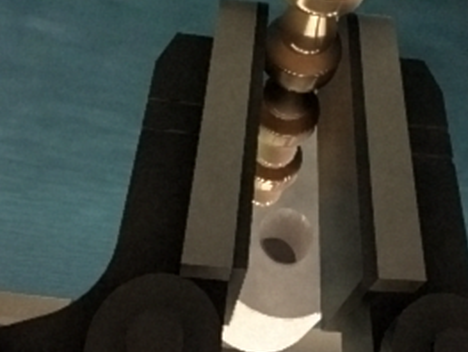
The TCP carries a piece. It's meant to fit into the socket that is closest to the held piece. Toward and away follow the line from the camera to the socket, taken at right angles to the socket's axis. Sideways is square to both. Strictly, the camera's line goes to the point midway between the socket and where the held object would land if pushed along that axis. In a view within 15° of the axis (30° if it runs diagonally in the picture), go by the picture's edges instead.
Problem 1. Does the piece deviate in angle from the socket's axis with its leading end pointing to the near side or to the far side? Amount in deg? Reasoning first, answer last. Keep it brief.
If it were straight, the piece would be seen about 21° from end-on
It's seen about 25° from end-on
Its tail end leans 25 - 21 = 4° to the far side, so its leading end points to the near side
Final answer: 4° to the near side

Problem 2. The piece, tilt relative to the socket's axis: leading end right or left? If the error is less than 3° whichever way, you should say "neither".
neither
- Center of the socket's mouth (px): (286, 235)
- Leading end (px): (260, 191)
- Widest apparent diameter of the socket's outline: 57 px
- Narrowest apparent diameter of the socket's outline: 54 px
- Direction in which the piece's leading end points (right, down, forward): [-0.16, 0.63, 0.76]
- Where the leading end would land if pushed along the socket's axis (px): (248, 227)
